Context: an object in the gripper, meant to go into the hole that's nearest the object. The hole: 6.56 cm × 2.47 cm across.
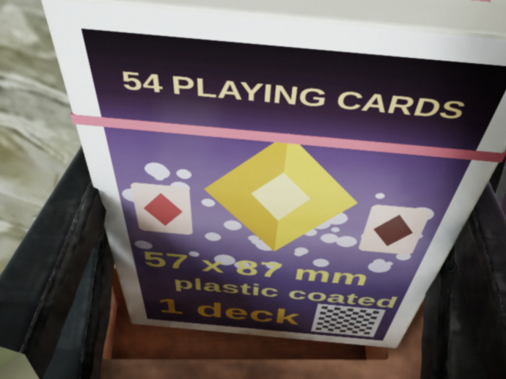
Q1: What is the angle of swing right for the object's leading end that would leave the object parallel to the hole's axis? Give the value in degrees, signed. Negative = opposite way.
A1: 0
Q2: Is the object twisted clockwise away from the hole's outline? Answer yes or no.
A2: Yes
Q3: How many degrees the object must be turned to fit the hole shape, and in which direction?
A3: 6° counterclockwise
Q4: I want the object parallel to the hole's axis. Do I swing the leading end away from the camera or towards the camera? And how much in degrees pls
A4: Towards, 1 deg
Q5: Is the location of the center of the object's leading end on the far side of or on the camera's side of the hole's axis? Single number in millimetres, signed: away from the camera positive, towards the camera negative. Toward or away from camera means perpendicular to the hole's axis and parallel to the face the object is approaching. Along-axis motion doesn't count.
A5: +2.8
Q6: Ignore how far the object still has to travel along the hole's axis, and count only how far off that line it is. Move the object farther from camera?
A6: No
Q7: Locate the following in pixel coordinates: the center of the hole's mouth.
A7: (242, 308)
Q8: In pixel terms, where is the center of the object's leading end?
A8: (267, 298)
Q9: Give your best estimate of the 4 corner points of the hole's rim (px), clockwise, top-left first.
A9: (105, 261), (376, 264), (389, 359), (92, 358)
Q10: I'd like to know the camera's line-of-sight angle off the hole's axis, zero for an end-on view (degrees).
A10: 27 deg
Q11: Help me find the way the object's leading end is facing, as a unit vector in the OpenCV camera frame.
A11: [-0.04, 0.55, 0.83]
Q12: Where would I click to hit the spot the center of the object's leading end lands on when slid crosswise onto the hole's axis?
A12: (242, 306)
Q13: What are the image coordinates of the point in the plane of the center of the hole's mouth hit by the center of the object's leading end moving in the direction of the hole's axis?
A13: (266, 300)
